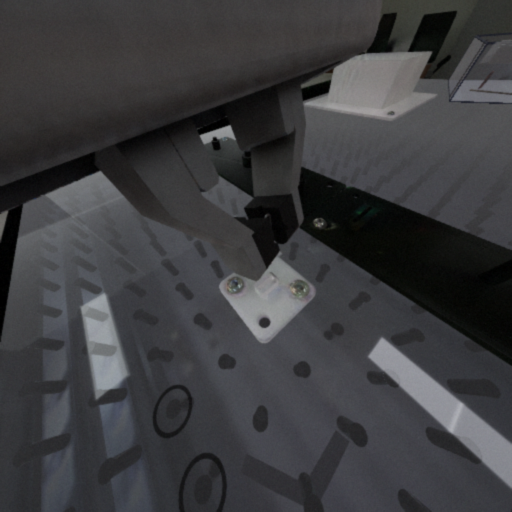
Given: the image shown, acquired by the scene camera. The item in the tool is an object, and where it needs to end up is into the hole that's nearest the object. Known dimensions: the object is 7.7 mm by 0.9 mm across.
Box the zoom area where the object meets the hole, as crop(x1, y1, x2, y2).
crop(230, 220, 330, 320)
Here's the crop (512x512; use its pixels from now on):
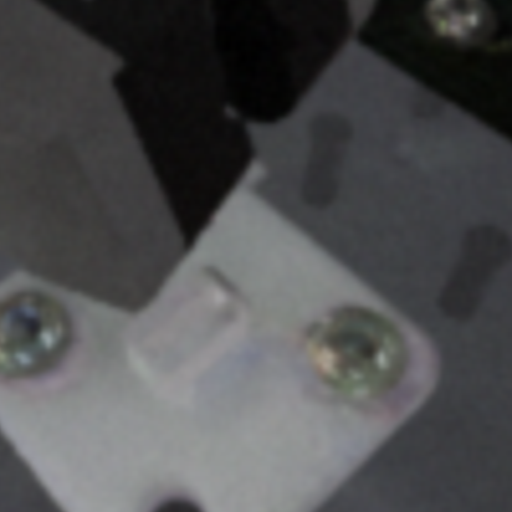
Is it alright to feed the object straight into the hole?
Not yet. Roll the object 22 degrees clockwise, as seen from its back end. Shift the object 0.9 mm left and 6.6 mm towards the camera. Then guide it straight in.
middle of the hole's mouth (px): [186, 318]
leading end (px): [193, 243]
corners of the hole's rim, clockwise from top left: [142, 340], [213, 282], [228, 297], [157, 355]
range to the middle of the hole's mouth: 8.4 cm
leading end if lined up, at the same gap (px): [185, 300]
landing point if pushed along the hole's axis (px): [193, 261]
